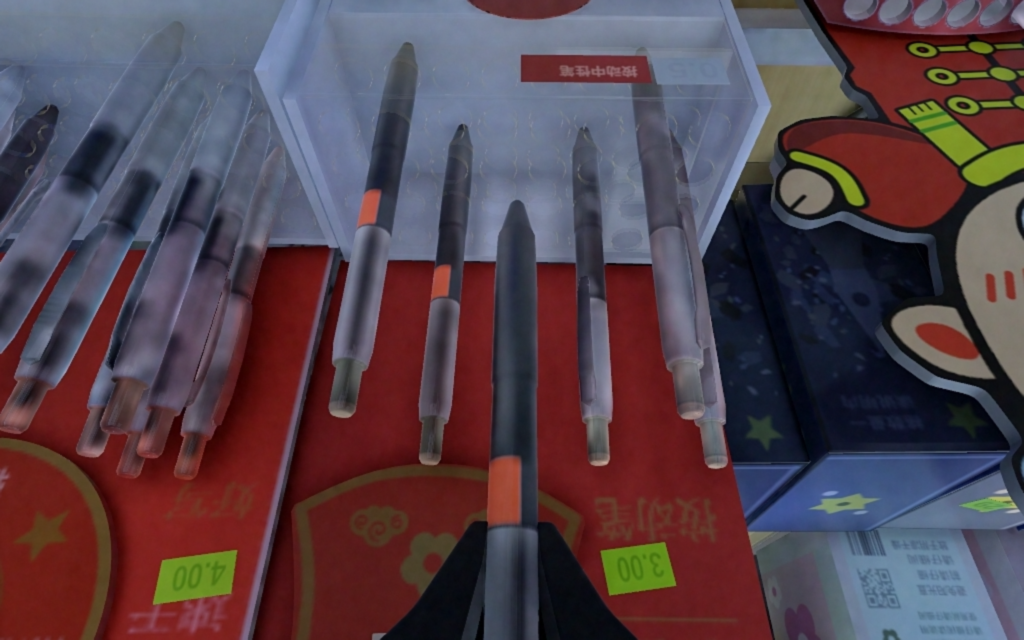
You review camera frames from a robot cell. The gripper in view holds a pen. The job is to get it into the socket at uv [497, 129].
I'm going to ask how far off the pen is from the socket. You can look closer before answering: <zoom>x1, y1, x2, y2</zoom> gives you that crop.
<zoom>370, 70, 600, 300</zoom>
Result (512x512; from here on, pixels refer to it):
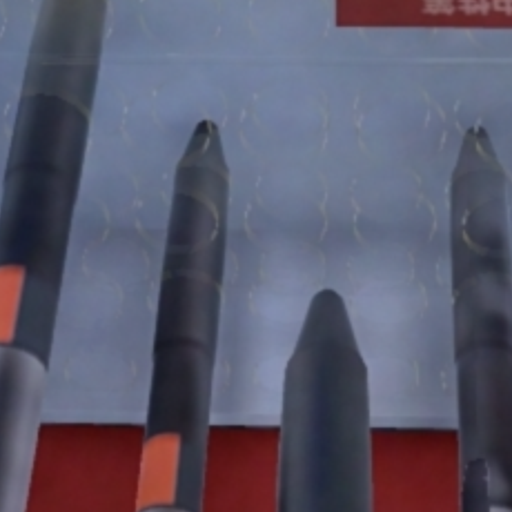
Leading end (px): (327, 295)
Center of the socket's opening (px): (283, 132)
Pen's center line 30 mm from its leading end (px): (324, 481)
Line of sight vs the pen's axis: 44 degrees
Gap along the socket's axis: 37 mm
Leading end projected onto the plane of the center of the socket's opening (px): (329, 115)
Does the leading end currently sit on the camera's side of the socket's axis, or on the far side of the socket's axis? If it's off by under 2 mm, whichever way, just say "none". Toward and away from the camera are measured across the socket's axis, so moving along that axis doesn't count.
Camera's side
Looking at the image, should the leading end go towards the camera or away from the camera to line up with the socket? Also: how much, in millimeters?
Away, 3 mm
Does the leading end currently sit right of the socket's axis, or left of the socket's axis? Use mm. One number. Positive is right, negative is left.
7
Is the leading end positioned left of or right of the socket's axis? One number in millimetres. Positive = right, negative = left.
7
